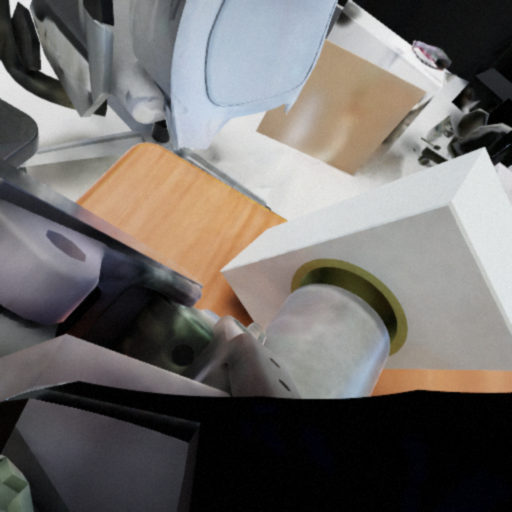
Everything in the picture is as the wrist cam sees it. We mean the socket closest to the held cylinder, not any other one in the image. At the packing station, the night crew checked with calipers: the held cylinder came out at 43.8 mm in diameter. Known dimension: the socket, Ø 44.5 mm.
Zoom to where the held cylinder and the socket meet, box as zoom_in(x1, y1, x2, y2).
zoom_in(260, 240, 450, 430)
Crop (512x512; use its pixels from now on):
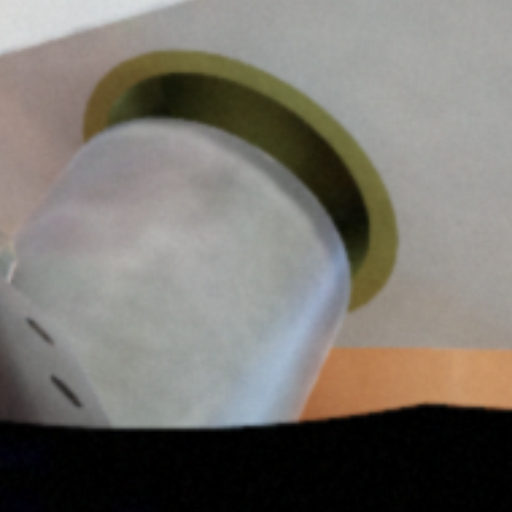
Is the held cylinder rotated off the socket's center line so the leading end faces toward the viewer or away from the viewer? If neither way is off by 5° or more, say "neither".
away
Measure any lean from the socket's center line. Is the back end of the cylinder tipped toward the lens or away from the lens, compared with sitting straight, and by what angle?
Toward the lens, 6°
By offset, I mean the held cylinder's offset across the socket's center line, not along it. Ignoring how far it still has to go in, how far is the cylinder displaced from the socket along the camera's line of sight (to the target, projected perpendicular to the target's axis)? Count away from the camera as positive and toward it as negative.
-3.3 mm
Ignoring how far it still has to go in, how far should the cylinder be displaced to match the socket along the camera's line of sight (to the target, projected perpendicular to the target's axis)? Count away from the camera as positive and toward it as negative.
+3.3 mm
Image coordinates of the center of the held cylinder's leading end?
(197, 245)
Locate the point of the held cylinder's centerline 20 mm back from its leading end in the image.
(139, 338)
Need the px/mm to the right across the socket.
6.6
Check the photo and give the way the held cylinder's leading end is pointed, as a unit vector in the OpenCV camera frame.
[0.52, -0.48, 0.71]
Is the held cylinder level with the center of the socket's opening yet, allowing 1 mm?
no
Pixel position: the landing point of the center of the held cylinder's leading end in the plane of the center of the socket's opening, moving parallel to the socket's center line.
(241, 184)
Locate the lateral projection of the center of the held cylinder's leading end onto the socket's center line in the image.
(184, 253)
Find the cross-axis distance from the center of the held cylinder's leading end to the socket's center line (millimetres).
3.5
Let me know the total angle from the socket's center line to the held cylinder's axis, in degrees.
7
